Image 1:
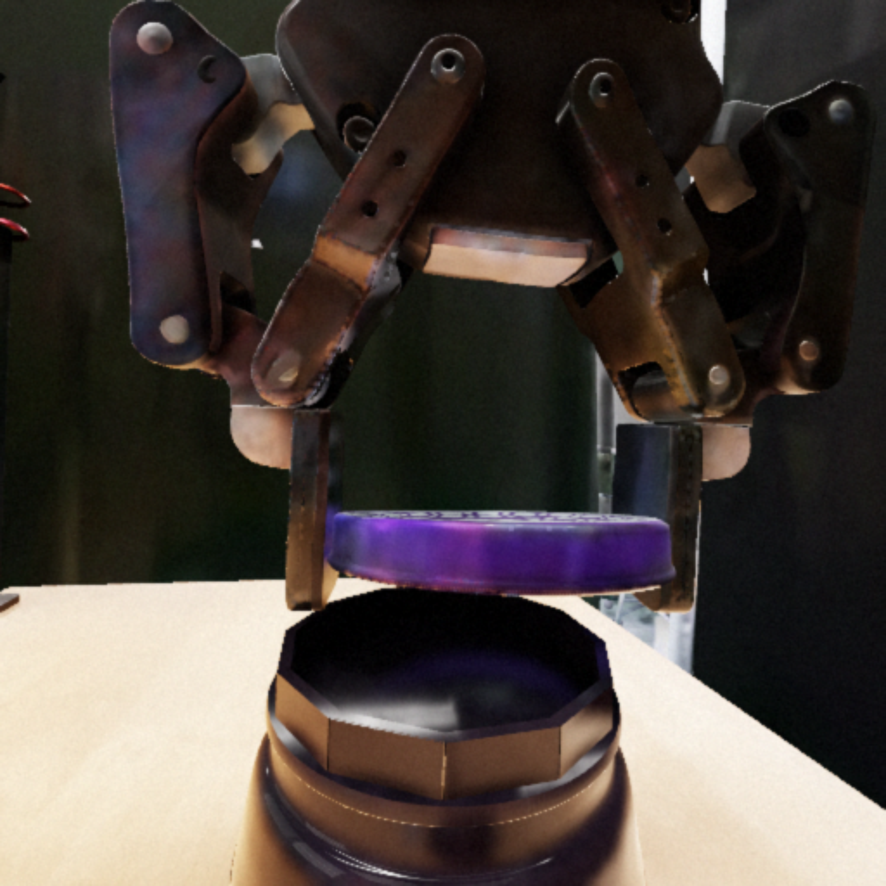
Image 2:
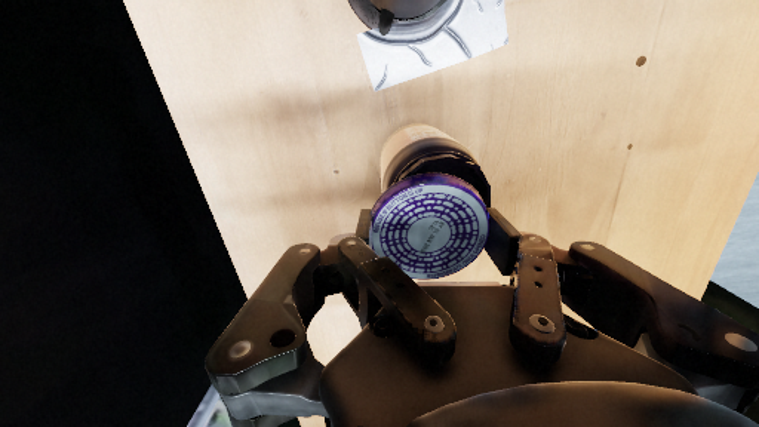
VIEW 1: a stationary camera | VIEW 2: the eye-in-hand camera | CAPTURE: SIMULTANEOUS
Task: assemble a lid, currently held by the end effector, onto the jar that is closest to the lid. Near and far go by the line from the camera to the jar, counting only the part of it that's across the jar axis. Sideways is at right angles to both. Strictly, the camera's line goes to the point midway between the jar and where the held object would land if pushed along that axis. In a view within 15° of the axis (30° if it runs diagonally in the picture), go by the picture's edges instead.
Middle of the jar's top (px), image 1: (444, 635)
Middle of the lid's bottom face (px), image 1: (493, 562)
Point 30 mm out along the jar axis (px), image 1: (449, 475)
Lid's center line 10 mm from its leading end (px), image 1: (494, 513)
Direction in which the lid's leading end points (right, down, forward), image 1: [-0.02, 0.99, -0.13]
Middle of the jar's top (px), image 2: (441, 206)
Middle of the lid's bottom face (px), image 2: (426, 226)
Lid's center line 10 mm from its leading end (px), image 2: (429, 237)
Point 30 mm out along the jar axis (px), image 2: (454, 229)
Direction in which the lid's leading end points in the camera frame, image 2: [0.00, -0.52, 0.85]
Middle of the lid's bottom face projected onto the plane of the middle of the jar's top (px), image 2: (423, 218)
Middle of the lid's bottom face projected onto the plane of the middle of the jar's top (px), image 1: (492, 618)
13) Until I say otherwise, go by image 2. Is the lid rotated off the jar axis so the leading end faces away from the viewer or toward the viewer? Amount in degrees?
Toward, 6.6 degrees
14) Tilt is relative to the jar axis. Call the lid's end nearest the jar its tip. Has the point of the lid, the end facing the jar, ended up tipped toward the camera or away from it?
Toward the camera
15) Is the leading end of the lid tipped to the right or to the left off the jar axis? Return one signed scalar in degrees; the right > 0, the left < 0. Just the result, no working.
3.5
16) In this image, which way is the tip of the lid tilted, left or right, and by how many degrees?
Right, 3.5 degrees
